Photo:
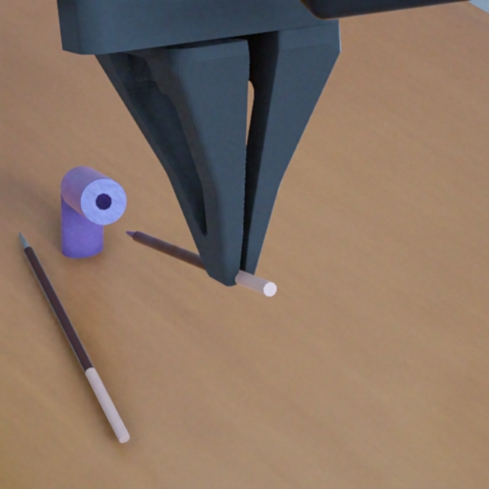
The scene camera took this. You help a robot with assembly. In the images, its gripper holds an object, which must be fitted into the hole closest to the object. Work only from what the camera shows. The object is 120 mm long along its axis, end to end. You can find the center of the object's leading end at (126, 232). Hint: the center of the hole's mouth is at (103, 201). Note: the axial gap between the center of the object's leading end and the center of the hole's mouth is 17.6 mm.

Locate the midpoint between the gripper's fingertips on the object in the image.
(230, 281)

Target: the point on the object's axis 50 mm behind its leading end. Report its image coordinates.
(177, 252)

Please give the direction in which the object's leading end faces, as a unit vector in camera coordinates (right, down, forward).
[-0.41, -0.14, 0.90]

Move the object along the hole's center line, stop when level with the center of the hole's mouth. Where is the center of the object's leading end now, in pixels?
(115, 224)

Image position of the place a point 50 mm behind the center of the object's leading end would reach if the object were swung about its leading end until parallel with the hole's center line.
(160, 255)

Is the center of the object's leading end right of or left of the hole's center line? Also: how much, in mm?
Right, 4.4 mm

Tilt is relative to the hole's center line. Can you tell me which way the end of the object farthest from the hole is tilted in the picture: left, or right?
Right

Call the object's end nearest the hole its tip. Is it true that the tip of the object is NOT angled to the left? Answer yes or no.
no

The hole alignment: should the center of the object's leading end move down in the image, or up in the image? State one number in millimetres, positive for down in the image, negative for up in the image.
-8.7

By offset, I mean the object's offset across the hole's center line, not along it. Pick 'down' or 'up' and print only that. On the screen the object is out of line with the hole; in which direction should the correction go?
up

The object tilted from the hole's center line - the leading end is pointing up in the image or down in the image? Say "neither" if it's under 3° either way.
neither

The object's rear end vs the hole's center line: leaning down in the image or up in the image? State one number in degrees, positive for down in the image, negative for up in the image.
-0.9
